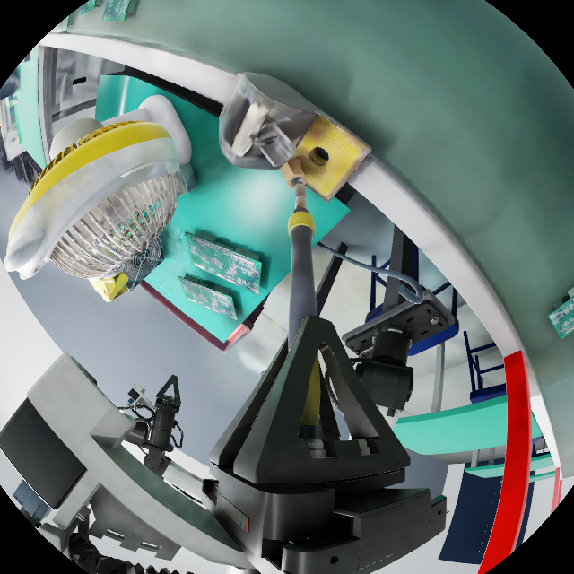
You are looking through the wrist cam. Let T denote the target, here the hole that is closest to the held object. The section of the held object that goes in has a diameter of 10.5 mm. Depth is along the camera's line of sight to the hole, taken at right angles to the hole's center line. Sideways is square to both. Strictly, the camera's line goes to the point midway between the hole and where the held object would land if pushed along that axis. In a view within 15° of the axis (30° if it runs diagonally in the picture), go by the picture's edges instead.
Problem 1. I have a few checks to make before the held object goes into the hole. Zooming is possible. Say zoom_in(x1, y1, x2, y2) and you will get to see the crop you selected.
zoom_in(260, 140, 360, 240)
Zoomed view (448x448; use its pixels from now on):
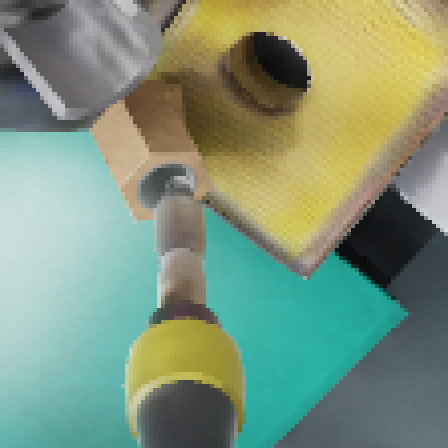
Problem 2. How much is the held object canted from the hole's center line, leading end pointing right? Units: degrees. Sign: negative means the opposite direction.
11.7
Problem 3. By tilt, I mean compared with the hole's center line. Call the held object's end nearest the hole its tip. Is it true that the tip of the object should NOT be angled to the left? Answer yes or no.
no
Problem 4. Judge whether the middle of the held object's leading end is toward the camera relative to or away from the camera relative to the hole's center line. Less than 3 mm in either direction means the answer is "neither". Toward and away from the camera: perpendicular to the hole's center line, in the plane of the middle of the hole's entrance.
neither
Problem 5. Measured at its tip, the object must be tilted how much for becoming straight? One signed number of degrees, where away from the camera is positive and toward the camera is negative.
-17.5°
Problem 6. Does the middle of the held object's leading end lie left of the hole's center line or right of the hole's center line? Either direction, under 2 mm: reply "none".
right
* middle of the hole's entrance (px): [167, 187]
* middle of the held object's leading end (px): [178, 180]
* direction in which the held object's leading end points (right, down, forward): [0.03, -0.80, 0.61]
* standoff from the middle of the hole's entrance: 1 mm
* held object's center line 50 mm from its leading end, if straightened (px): [260, 334]
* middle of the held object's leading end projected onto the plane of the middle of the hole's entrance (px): [176, 177]
